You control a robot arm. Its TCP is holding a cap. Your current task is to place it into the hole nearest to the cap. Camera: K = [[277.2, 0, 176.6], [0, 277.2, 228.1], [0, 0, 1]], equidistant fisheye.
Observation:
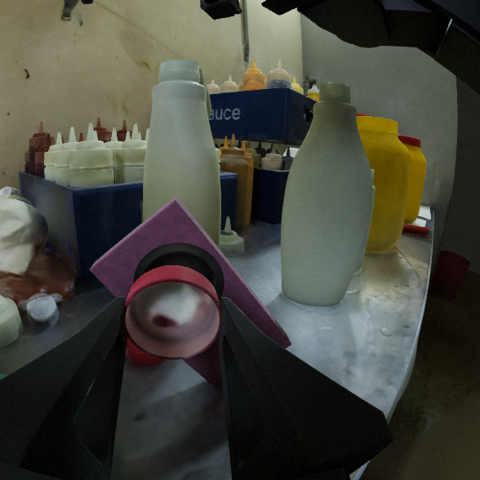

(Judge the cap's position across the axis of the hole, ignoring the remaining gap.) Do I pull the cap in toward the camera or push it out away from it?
Push it out away from the camera, 9.0 mm.
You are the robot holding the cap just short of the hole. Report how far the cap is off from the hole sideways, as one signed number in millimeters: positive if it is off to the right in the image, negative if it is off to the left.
-2.3 mm
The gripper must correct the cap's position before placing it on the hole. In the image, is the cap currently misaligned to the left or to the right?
To the left
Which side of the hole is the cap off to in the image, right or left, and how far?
Left, 2.3 mm
